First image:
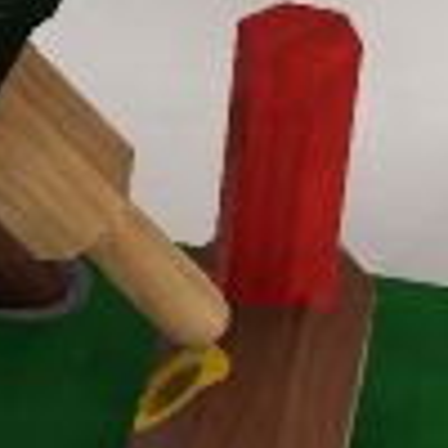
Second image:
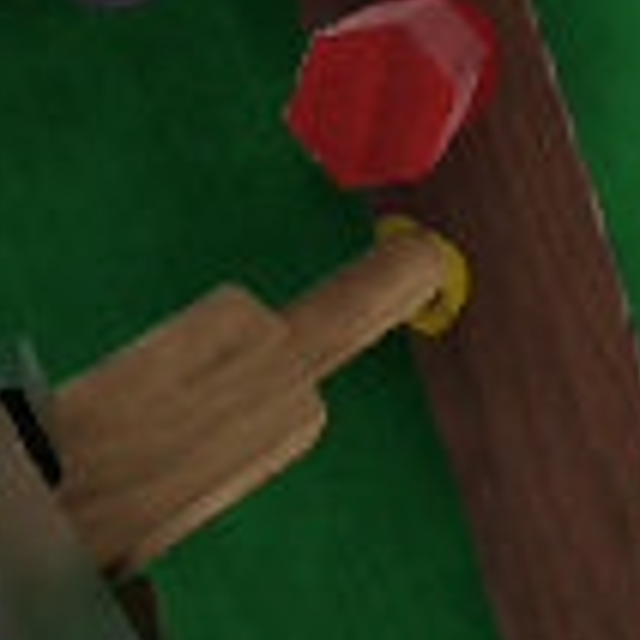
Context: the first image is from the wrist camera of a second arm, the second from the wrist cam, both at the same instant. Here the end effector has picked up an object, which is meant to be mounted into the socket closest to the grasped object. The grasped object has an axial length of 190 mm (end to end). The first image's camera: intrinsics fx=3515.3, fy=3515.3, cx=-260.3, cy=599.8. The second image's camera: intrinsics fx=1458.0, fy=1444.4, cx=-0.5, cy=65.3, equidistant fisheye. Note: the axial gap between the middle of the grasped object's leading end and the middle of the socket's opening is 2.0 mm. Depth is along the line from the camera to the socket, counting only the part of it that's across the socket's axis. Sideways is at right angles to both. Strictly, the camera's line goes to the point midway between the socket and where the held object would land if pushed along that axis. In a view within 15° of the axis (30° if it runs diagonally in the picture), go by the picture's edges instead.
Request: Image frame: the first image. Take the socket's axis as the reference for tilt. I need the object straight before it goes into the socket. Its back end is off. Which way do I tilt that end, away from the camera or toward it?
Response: Away from the camera.
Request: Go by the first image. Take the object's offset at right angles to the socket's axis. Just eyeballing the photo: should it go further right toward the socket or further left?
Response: It should go further left.
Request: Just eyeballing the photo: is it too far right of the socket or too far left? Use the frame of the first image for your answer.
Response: It's too far right.
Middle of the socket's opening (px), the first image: (172, 386)
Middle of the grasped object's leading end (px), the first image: (210, 330)
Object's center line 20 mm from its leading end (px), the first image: (99, 217)
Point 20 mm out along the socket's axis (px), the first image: (58, 266)
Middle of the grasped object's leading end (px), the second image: (427, 253)
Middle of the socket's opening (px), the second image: (413, 273)
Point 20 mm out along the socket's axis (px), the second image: (262, 345)
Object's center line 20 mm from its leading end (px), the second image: (286, 353)
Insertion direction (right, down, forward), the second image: [0.89, -0.30, 0.34]
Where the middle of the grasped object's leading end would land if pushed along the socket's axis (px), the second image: (442, 246)
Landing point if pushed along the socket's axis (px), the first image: (221, 342)
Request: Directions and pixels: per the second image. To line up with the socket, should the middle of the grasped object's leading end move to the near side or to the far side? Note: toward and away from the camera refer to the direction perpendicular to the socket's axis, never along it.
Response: Far side
